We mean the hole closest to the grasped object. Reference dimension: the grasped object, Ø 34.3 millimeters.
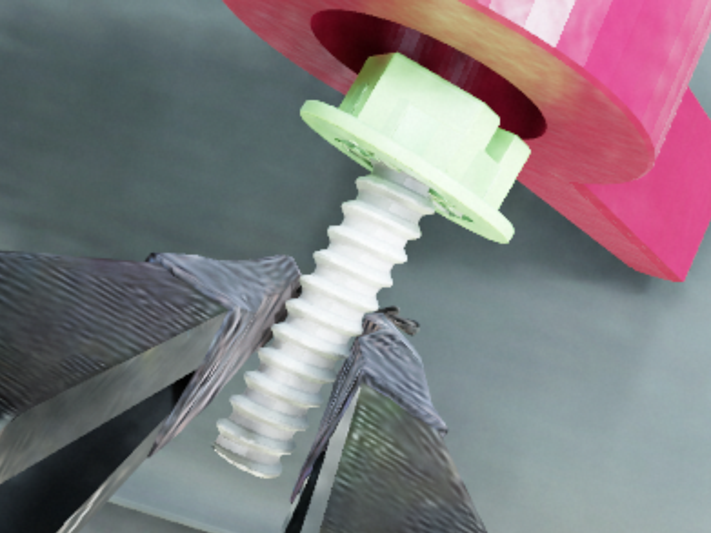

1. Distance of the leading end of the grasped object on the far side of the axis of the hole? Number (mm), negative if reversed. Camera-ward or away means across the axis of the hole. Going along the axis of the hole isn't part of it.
-6.4
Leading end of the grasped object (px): [450, 101]
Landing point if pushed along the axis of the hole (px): [459, 80]
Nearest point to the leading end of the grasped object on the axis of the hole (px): [420, 100]
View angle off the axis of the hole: 74.8°
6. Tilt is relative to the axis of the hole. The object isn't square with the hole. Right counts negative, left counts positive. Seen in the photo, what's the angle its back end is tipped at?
7.5°
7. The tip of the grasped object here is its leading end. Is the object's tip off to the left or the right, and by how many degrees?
The right, 7.5°
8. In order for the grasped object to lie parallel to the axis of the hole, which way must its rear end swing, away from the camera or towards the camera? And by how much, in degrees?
4.4° towards
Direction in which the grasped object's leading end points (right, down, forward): [0.52, -0.85, -0.09]
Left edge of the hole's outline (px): [310, 23]
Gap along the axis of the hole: 3.2 mm
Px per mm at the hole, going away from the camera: 1.9
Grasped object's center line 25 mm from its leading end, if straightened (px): [381, 265]
